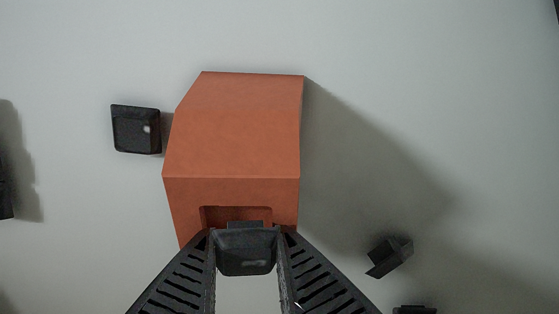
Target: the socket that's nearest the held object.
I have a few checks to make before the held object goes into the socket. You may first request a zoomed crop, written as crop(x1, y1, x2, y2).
crop(170, 160, 310, 300)
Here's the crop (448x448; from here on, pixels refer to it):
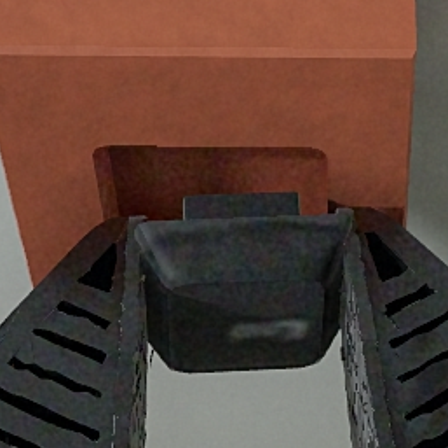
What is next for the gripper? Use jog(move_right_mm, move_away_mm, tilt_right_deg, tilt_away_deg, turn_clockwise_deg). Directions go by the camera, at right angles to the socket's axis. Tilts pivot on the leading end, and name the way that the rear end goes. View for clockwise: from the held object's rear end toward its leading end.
jog(-2.3, 0.4, -5, 1, -3)
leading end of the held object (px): (240,227)
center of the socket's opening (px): (215,215)
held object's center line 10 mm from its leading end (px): (245,325)
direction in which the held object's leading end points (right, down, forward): [-0.09, -0.72, 0.68]
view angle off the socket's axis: 55°
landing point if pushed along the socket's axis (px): (241,214)
